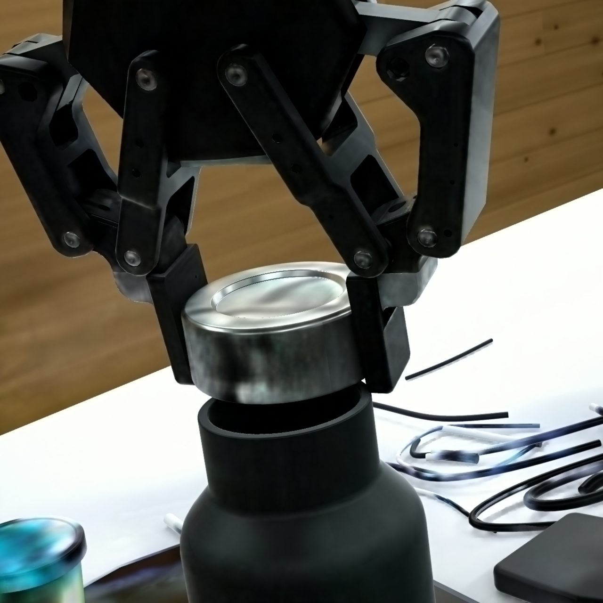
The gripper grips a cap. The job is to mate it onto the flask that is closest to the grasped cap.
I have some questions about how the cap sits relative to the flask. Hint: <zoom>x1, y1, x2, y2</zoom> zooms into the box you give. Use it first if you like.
<zoom>100, 220, 440, 560</zoom>
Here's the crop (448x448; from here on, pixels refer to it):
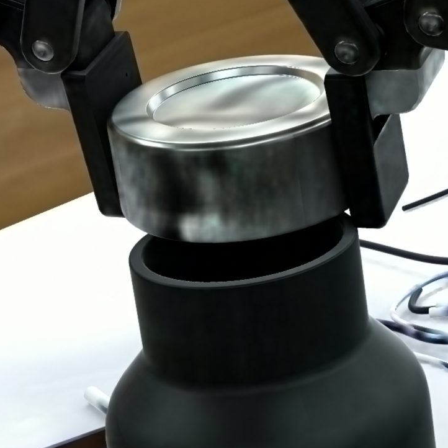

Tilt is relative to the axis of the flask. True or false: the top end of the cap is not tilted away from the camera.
True

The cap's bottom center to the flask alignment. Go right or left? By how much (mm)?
Left, 3.0 mm

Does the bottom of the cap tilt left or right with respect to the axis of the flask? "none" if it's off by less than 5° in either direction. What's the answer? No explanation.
none

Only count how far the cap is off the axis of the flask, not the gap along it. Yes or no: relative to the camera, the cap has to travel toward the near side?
Yes

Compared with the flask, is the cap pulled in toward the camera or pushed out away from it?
Pushed out
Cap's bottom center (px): (249, 188)
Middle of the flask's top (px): (242, 240)
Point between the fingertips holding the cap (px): (257, 217)
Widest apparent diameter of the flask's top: 232 px
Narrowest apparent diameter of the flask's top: 83 px
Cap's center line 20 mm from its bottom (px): (236, 103)
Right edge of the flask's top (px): (357, 223)
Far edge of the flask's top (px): (237, 201)
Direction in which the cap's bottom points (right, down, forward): [0.13, 0.93, 0.33]
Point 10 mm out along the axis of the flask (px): (236, 195)
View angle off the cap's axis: 67.8°
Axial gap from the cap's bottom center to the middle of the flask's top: 5.0 mm
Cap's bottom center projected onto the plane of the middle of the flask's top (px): (252, 209)
